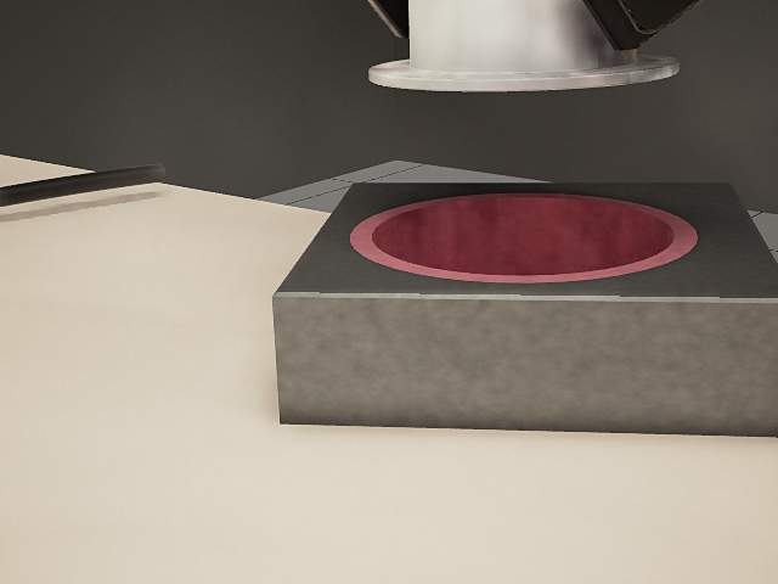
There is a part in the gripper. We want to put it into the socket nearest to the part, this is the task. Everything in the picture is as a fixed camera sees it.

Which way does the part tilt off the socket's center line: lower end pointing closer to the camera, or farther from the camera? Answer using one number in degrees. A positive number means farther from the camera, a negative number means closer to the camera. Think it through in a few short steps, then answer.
If it were straight, the part would be seen about 82° from end-on
It's seen about 86° from end-on
Its back end leans 86 - 82 = 4° farther from the camera, so its lower end points closer to the camera
Answer: -4
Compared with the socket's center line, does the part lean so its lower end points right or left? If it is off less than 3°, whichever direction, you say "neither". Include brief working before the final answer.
Lower end at (522, 78)
10 mm back along its center line: (521, 23)
If it were straight, that would be at (522, 24)
The difference has a component of 0.9 px left
At about 5.42 px/mm, that's 0.9 / 5.42 = 0.2 mm
Its back end leans asin(0.2 / 10) = 1° that way, so its lower end points right
Answer: neither
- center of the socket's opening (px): (521, 232)
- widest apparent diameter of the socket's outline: 302 px
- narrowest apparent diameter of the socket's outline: 78 px
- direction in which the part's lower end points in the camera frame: [0.04, 0.97, 0.24]
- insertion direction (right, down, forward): [0.03, 0.95, 0.31]
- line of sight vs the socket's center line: 75°
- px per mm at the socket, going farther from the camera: 1.3
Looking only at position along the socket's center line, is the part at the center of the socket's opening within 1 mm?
no
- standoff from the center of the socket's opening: 30.0 mm
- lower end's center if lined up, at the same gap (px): (521, 78)
